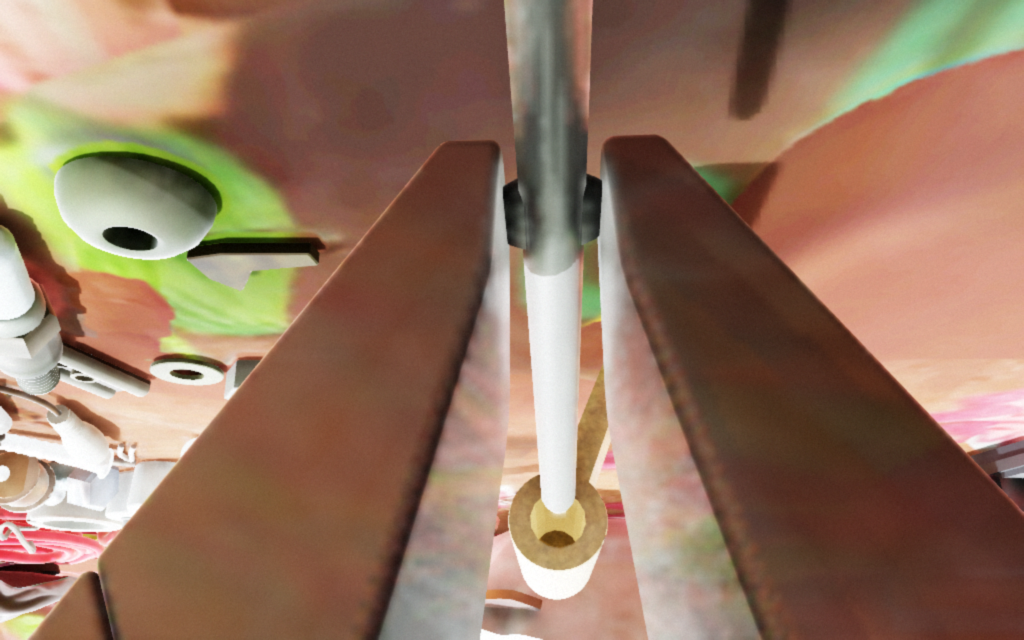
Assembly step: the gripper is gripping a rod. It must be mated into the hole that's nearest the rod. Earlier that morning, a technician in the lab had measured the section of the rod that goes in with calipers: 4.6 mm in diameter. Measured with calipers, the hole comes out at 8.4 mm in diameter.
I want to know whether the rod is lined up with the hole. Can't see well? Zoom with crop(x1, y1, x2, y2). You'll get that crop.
crop(450, 430, 630, 610)
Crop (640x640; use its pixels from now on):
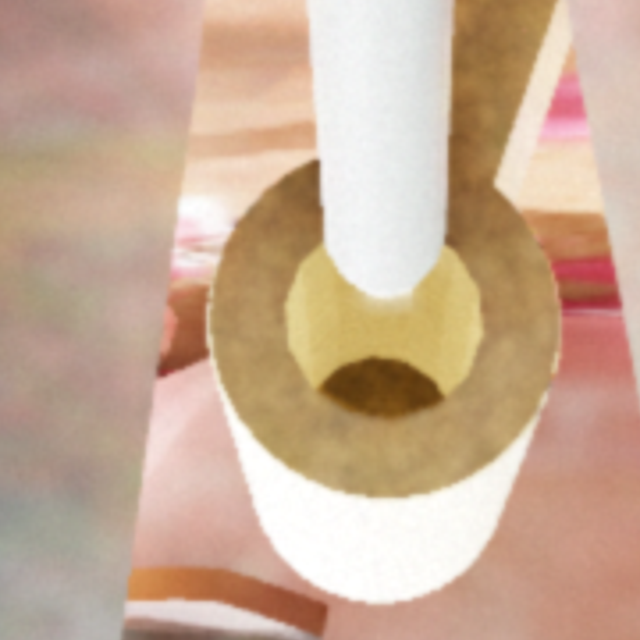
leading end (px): (384, 263)
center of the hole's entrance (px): (383, 318)
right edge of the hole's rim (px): (482, 317)
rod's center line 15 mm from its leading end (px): (382, 132)
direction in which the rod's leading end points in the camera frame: [0.05, 0.49, 0.87]
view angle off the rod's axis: 17°
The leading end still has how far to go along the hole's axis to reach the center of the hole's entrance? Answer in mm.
Unclear when looking along the axis: roughly 8 to 23 mm. A side view would settle it.
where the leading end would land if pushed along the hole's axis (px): (383, 316)
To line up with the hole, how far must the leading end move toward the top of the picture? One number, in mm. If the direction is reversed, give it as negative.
-0.1
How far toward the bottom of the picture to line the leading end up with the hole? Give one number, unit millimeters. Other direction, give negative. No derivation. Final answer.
0.1
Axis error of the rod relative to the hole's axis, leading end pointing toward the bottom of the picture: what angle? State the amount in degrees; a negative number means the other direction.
7
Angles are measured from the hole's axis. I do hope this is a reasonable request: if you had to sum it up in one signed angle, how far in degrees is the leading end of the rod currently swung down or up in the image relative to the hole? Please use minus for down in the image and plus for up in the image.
-7°
